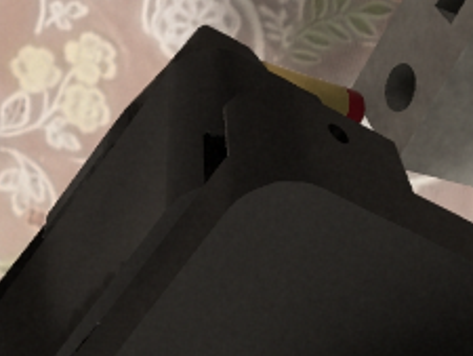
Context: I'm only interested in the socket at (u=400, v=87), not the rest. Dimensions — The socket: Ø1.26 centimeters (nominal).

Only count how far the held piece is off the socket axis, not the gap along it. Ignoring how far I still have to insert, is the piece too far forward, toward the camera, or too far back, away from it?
It's too far back.
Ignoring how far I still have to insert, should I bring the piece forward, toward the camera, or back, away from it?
I should bring it forward.
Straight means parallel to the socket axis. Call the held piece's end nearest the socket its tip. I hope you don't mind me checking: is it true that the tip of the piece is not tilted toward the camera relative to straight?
Yes
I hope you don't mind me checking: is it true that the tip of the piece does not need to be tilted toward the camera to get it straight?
No
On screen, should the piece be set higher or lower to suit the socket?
higher
